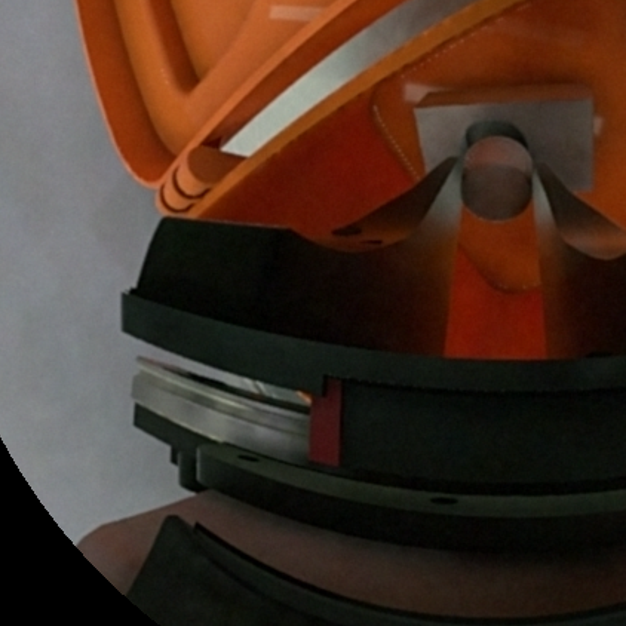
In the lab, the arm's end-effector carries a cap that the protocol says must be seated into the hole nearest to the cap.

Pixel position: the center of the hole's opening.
[493, 150]

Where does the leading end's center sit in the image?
[497, 167]

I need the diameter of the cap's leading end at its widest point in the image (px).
68

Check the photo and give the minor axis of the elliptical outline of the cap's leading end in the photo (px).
59

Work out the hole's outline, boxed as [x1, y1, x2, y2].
[459, 118, 528, 180]

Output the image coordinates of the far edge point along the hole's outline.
[484, 179]

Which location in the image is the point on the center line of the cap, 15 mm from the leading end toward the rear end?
[496, 186]

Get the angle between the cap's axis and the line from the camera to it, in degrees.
30

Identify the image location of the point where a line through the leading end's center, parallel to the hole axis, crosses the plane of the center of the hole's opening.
[499, 161]

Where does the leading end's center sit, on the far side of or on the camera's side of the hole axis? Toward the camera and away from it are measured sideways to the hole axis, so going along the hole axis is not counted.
far side

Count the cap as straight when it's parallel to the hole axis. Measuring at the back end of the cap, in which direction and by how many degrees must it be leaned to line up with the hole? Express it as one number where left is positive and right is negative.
+6°

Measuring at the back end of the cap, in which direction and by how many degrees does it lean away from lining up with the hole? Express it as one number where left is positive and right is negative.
-6°

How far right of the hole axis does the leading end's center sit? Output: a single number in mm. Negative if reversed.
3.7

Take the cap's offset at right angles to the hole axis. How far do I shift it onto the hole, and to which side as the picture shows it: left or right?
3.7 mm to the left
